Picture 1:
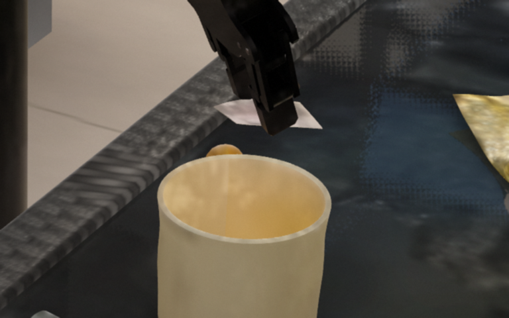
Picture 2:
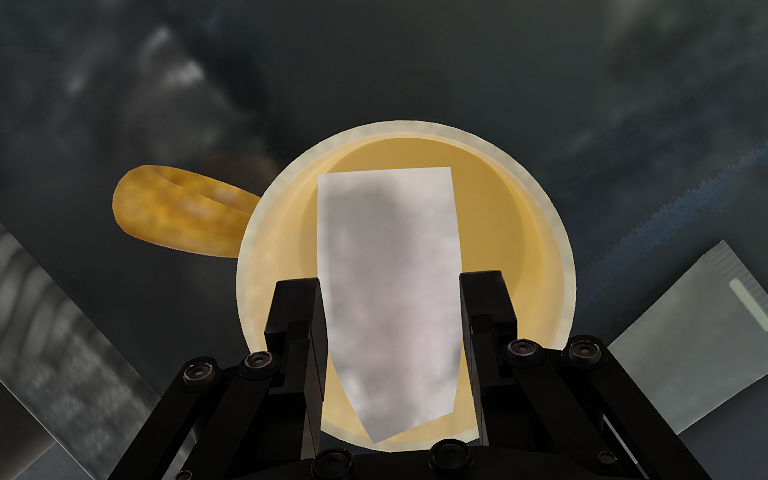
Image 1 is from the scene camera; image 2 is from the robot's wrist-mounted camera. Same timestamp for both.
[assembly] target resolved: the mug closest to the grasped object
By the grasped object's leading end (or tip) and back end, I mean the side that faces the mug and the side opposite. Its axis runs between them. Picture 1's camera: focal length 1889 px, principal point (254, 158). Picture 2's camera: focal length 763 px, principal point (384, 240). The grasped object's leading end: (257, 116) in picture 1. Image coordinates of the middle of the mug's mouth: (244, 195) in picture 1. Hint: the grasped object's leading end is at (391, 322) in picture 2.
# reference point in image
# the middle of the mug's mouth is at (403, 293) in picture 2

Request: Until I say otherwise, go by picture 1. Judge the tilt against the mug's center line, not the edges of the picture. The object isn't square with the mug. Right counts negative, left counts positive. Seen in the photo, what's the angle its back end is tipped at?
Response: -15°

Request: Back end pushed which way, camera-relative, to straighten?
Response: Toward the camera.

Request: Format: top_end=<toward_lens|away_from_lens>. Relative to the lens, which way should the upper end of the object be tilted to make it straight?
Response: top_end=toward_lens

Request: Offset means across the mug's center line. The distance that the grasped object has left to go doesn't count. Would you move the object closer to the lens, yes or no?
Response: Yes

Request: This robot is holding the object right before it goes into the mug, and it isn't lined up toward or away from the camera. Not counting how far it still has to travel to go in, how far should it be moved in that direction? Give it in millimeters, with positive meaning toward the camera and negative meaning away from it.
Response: +2.7 mm
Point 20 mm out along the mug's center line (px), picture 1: (246, 163)
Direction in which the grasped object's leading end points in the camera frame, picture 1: [-0.32, 0.86, 0.40]
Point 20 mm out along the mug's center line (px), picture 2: (400, 312)
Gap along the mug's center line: 46.9 mm
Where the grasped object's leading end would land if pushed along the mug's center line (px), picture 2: (400, 275)
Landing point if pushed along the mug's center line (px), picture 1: (252, 193)
